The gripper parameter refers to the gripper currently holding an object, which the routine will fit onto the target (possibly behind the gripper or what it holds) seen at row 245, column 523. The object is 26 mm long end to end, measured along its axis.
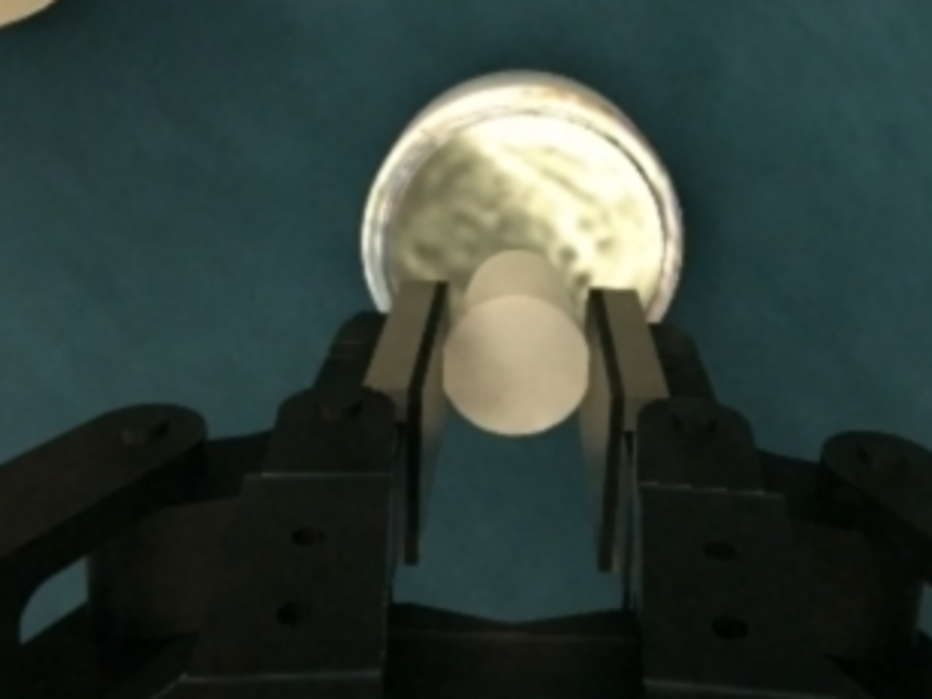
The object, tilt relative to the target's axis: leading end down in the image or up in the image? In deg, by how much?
7° up

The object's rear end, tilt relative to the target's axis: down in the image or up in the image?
Down

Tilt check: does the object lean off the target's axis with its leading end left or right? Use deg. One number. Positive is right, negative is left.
1

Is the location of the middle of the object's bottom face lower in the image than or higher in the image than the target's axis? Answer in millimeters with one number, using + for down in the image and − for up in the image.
0
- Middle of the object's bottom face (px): [517, 292]
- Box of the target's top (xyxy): [379, 102, 667, 382]
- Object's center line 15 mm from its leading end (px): [516, 333]
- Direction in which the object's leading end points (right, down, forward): [-0.02, -0.28, 0.96]

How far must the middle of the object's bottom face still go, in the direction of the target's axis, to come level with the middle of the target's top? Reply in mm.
Unclear from nearly end-on: probably 15 to 37 mm. A look from the side would help.
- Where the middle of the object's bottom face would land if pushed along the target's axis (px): [515, 244]
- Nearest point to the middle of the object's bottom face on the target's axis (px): [527, 293]
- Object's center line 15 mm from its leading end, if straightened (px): [518, 321]
